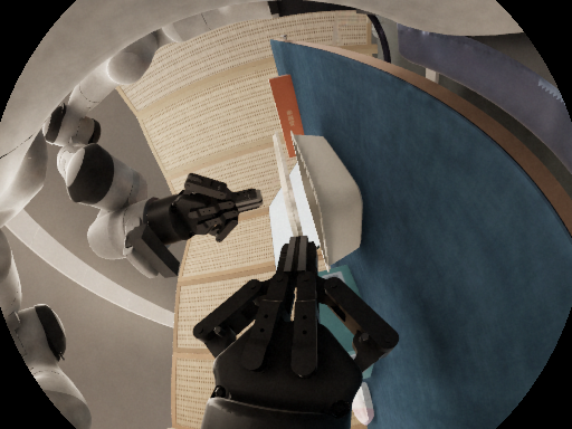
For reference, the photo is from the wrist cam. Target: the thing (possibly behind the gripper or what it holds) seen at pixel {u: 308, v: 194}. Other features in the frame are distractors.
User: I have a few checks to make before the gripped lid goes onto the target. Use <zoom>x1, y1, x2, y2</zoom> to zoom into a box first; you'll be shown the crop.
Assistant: <zoom>170, 40, 470, 340</zoom>
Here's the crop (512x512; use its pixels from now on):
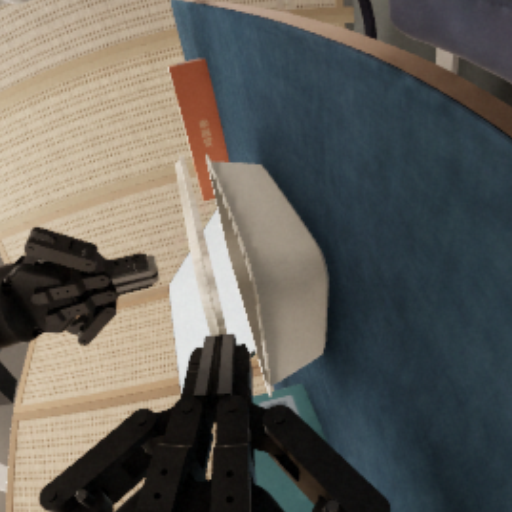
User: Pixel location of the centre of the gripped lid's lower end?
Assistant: (211, 267)
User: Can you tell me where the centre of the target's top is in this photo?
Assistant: (235, 263)
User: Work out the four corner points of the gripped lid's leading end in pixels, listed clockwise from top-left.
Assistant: (181, 144), (215, 278), (246, 424), (209, 263)
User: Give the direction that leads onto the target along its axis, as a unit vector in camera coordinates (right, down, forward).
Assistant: [0.97, -0.24, -0.07]
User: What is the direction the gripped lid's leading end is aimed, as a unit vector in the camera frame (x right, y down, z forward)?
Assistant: [0.97, -0.23, -0.05]
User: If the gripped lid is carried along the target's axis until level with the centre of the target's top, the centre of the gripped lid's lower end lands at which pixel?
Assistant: (236, 261)
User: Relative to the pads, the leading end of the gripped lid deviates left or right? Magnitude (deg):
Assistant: Hard to tell from this view: somewhere between 46° right and 85° right. A closer look or another angle would help.
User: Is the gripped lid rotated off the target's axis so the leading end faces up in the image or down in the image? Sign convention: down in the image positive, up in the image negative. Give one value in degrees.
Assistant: 1
